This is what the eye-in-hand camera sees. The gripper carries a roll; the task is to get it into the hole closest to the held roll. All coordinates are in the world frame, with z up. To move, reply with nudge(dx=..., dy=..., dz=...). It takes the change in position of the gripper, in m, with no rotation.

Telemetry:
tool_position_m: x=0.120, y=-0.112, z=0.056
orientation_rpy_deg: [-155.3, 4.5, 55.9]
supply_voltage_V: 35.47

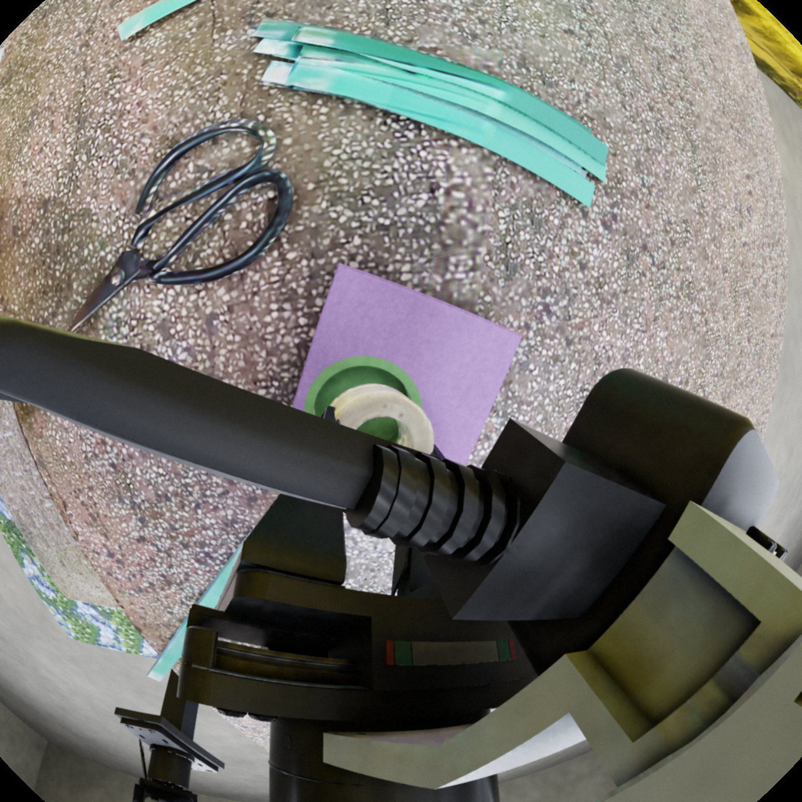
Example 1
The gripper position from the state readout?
x=0.120, y=-0.112, z=0.056

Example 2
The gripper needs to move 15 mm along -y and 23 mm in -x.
nudge(dx=-0.023, dy=-0.015, dz=0.000)
